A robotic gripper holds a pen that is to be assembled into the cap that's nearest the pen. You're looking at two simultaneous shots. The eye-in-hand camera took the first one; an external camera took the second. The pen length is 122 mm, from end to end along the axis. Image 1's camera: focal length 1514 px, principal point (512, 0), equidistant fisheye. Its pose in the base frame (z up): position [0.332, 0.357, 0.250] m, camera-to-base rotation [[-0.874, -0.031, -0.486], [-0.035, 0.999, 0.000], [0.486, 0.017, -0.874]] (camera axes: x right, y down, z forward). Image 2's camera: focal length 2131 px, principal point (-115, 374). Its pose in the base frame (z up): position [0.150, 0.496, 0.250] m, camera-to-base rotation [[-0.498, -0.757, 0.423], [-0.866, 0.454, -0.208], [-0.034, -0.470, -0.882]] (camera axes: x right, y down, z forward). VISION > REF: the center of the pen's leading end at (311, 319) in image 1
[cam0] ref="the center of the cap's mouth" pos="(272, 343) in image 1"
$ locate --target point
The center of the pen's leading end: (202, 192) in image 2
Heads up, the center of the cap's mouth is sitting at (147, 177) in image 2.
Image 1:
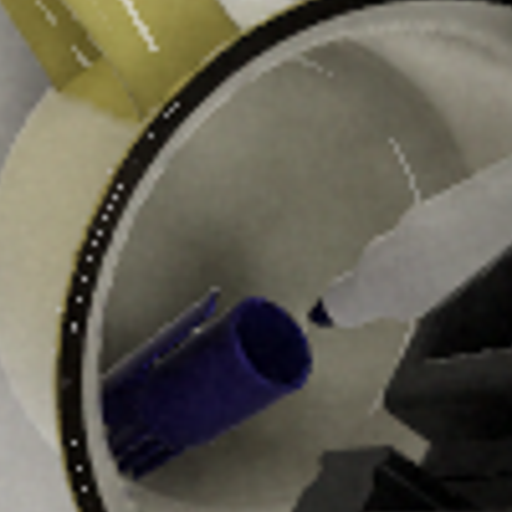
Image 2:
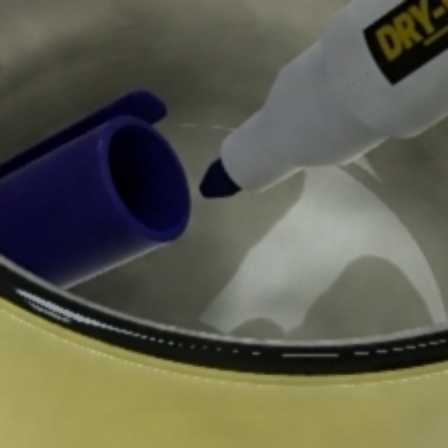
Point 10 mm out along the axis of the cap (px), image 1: (315, 315)
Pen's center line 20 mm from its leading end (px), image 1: (397, 277)
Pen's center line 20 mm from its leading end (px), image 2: (322, 110)
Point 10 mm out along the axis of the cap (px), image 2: (214, 145)
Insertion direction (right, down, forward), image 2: [-0.66, 0.30, 0.68]
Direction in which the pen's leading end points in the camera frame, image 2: [-0.52, 0.37, 0.77]
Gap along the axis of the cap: 5 mm
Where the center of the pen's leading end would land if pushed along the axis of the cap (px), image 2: (167, 209)
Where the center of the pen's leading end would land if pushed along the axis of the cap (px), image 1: (289, 334)
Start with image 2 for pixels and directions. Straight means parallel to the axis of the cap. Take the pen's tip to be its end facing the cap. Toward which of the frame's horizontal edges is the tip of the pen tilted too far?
Toward the bottom edge
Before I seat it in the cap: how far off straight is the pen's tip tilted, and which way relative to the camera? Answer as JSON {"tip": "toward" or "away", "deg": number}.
{"tip": "away", "deg": 7}
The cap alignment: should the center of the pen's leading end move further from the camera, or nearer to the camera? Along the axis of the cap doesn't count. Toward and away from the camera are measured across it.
Nearer
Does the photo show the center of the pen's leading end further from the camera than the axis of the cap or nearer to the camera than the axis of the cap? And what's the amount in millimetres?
1 mm further
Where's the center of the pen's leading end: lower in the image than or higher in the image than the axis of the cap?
Lower
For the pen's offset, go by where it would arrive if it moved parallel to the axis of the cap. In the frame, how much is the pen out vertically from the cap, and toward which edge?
4 mm, toward the bottom edge
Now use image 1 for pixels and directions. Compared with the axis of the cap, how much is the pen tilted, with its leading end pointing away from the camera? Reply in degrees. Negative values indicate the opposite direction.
9
